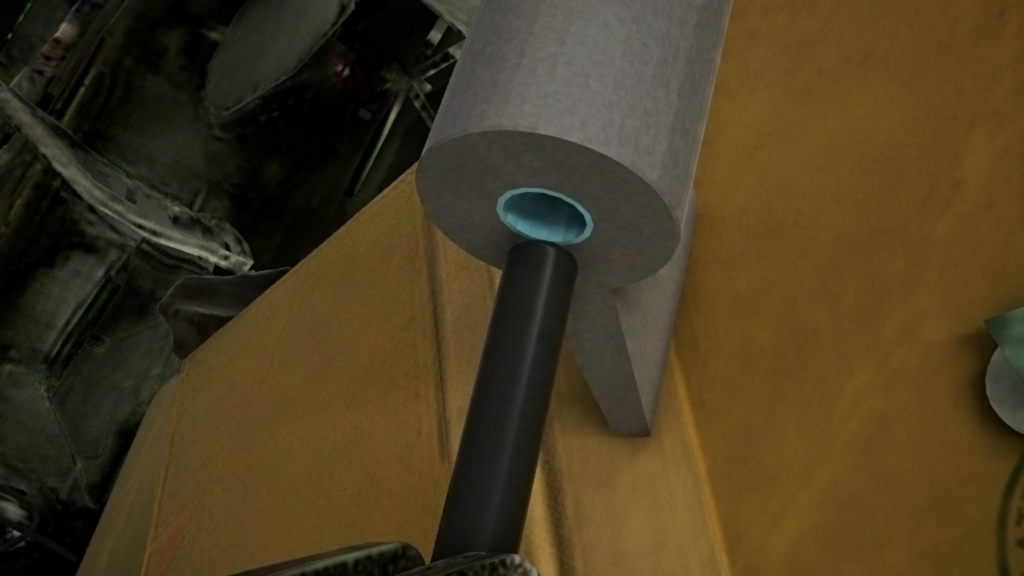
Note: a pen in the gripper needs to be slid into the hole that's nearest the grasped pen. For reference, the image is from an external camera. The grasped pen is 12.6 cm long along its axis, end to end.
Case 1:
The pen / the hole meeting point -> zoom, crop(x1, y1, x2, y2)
crop(230, 70, 700, 540)
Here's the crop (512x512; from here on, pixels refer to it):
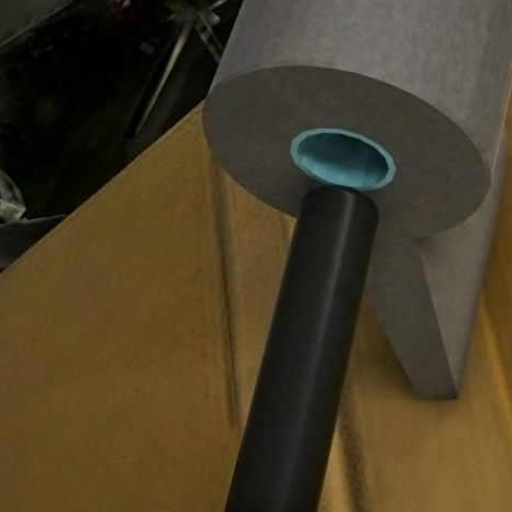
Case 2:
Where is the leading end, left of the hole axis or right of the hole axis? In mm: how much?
right, 1 mm
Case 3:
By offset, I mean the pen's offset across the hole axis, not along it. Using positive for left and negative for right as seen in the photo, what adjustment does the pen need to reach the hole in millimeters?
+1 mm
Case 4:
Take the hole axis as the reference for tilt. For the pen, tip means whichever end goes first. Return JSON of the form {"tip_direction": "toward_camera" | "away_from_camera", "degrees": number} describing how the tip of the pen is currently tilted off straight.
{"tip_direction": "toward_camera", "degrees": 3}
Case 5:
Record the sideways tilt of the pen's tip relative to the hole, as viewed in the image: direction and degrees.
Left, 3°
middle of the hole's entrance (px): (342, 160)
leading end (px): (342, 199)
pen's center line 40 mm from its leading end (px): (275, 493)
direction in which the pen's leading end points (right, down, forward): [0.21, -0.88, 0.43]
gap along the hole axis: 5 mm
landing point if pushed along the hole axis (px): (351, 166)
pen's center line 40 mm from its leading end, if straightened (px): (258, 484)
